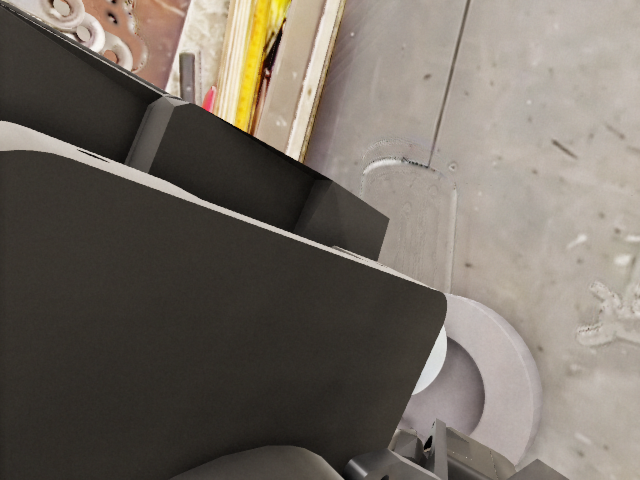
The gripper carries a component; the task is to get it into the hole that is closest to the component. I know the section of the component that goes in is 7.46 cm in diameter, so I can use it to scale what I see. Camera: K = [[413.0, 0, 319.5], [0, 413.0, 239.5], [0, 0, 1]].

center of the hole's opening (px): (427, 387)
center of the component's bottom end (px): (394, 341)
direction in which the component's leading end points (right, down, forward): [0.58, 0.23, 0.78]
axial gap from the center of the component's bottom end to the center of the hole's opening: 8.5 mm
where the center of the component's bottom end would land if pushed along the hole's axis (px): (400, 341)
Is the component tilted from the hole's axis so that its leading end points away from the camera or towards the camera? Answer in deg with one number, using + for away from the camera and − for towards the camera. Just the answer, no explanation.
+2
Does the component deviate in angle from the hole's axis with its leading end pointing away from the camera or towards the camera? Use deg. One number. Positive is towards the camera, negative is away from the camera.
-2
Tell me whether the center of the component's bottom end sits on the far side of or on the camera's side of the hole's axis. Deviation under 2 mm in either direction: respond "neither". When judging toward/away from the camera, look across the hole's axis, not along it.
far side
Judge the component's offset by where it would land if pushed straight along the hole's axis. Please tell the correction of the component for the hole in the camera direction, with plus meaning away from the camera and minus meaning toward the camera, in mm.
-14.4 mm
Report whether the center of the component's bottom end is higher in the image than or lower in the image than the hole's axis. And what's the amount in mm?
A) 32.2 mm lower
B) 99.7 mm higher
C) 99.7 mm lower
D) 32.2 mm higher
D
